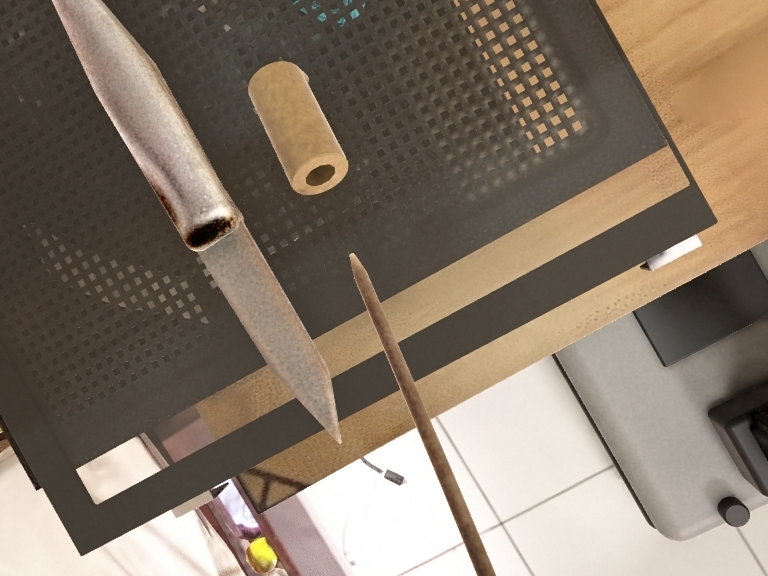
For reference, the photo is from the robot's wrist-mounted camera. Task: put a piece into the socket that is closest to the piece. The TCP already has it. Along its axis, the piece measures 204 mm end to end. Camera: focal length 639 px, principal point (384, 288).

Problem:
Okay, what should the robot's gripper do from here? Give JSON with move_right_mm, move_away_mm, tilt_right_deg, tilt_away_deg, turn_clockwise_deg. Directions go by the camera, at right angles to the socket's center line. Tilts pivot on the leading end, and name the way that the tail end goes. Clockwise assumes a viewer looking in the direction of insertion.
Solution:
{"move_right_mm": 2.0, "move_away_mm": -7.6, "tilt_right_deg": 3, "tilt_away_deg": 9, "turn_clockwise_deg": 0}
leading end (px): (351, 254)
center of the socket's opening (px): (320, 175)
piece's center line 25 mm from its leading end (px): (379, 321)
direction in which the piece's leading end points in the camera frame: [-0.34, -0.79, 0.51]
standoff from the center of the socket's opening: 25.6 mm
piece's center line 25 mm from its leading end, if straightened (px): (385, 324)
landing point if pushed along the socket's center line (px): (320, 190)
